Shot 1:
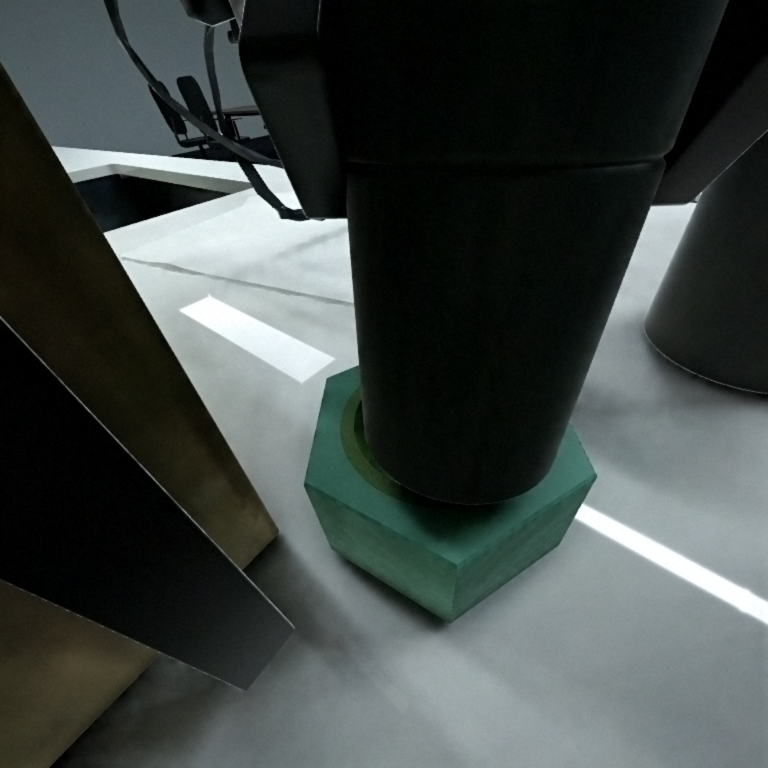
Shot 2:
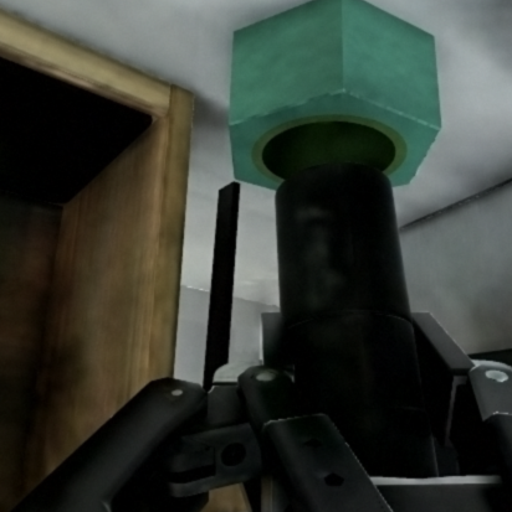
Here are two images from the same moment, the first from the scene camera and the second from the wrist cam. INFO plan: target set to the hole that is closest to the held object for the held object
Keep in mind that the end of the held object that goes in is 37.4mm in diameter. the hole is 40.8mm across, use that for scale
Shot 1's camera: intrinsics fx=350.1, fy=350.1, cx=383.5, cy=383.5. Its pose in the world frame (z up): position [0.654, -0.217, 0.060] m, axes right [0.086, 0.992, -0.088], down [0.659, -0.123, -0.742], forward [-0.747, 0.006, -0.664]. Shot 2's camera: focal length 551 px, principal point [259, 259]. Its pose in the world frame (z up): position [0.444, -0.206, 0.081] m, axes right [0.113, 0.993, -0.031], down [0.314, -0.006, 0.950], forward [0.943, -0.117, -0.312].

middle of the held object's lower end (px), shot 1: [456, 427]
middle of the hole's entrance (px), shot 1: [438, 416]
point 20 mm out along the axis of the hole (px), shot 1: [439, 349]
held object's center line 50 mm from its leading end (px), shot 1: [495, 121]
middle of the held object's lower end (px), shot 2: [332, 194]
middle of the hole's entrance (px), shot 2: [327, 157]
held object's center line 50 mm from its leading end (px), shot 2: [347, 344]
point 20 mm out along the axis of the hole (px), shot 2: [328, 217]
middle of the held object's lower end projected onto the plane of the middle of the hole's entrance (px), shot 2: [332, 172]
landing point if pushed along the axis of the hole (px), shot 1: [454, 450]
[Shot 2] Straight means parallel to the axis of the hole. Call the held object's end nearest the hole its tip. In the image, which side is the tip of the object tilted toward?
Left
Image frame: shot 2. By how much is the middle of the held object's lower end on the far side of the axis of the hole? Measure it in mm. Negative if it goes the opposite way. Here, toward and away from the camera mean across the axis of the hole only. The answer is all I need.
10.3
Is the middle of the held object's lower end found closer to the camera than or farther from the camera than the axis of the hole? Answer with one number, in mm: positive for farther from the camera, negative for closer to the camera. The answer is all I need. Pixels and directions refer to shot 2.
10.3
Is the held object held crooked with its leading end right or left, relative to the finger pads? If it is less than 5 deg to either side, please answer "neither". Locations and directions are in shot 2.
neither
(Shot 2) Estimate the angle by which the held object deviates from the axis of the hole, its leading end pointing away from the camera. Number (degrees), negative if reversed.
6
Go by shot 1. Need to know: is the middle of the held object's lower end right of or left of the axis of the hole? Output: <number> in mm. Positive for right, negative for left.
4.0
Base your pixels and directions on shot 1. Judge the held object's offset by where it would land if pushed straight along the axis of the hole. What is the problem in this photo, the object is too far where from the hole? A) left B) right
B
